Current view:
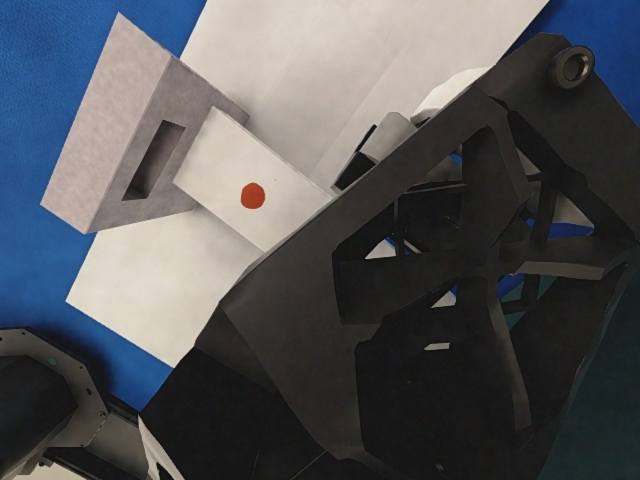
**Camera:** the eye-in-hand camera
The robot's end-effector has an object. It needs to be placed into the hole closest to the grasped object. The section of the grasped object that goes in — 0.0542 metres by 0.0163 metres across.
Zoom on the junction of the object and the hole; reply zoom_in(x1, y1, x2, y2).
zoom_in(50, 0, 340, 290)
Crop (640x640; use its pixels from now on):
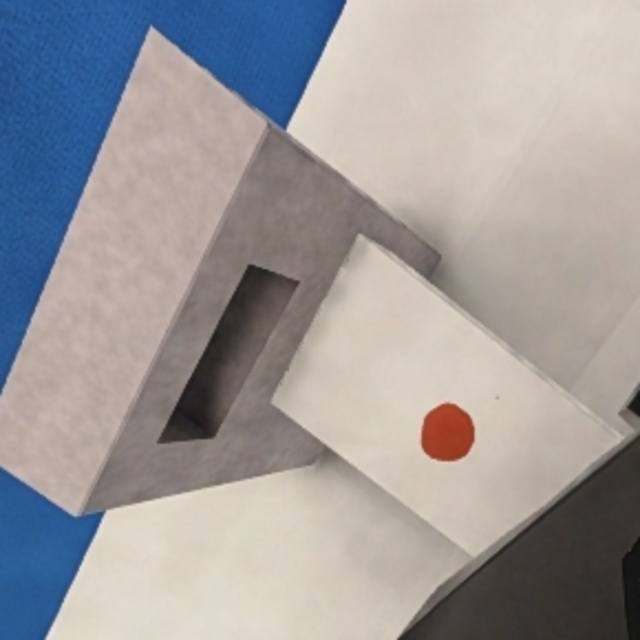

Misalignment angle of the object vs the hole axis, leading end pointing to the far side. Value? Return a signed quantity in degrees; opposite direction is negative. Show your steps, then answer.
If it were straight, the object would be seen about 63° from end-on
It's seen about 59° from end-on
Its back end leans 63 - 59 = 4° to the near side, so its leading end points to the far side
Final answer: 4

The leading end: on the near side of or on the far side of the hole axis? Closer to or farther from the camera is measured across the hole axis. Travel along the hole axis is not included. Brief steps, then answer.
Leading end at (330, 326), hole at (229, 361)
Gap along the axis ≈ 15.2 mm
Pushed straight in, it lands at (286, 291)
Its miss has a component of 4.3 px to the near side
Scale that way ≈ 2.32 px/mm
Offset = 4.3 / 2.32 = 1.9 mm
Final answer: Near side
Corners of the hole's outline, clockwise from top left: (248, 263), (300, 281), (214, 438), (155, 444)
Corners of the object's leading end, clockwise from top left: (358, 232), (390, 251), (307, 402), (269, 401)
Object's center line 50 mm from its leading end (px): (467, 432)
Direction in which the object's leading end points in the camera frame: [-0.79, -0.61, -0.06]
